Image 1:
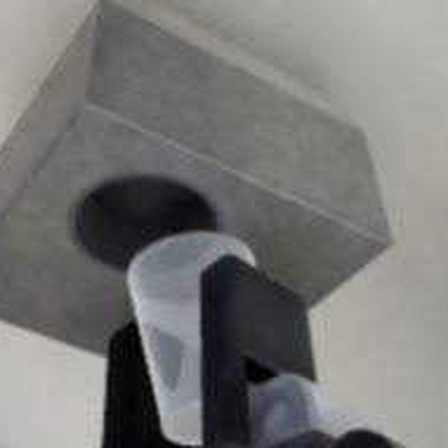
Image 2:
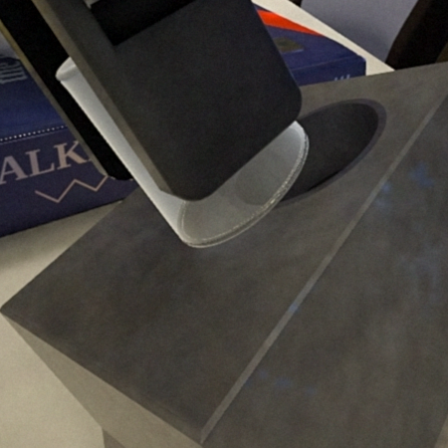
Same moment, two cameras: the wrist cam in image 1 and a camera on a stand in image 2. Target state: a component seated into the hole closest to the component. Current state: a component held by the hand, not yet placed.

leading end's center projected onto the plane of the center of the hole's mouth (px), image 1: (190, 256)
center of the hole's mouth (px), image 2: (305, 149)
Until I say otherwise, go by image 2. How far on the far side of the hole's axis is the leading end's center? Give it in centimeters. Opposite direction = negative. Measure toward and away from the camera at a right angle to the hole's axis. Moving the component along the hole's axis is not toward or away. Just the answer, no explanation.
-0.45
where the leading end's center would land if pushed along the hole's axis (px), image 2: (253, 196)
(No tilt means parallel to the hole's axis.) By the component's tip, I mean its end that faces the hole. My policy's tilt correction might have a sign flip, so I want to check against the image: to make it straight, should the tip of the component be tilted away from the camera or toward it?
The tip should be tilted toward the camera.
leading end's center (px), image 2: (243, 180)
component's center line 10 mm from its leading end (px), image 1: (198, 313)
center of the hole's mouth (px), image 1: (145, 227)
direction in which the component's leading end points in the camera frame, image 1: [-0.09, -0.70, 0.71]
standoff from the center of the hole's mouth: 0.33 cm
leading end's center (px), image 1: (191, 269)
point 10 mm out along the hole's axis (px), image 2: (278, 103)
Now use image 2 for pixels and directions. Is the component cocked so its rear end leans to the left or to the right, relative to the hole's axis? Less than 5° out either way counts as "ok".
left
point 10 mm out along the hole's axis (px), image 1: (144, 268)
